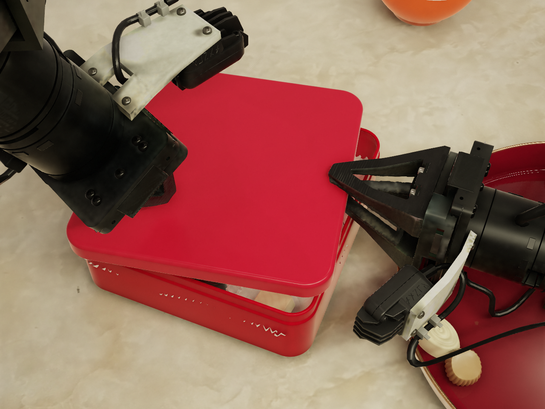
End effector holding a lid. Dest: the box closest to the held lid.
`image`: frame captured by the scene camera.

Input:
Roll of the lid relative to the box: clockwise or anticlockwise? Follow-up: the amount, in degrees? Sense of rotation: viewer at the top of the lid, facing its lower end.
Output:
10.1° anticlockwise
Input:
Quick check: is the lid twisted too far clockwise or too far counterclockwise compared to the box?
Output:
counterclockwise
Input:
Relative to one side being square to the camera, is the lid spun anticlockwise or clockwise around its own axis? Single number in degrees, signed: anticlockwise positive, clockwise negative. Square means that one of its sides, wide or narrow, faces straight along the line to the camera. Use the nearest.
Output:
-17.3
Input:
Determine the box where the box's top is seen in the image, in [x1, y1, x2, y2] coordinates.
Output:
[68, 74, 385, 323]
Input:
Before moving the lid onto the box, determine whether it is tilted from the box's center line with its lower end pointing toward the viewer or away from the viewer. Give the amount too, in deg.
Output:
0.6° toward
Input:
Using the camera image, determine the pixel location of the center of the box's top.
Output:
[235, 183]
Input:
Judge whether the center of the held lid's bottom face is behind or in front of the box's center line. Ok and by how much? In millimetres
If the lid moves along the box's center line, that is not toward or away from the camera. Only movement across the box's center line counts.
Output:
2 mm behind
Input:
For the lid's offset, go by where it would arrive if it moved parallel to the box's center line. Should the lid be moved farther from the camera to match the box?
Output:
No
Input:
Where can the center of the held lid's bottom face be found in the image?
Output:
[225, 174]
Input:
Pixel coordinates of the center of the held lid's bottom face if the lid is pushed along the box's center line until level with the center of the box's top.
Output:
[225, 181]
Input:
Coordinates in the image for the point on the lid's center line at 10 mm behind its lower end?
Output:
[224, 165]
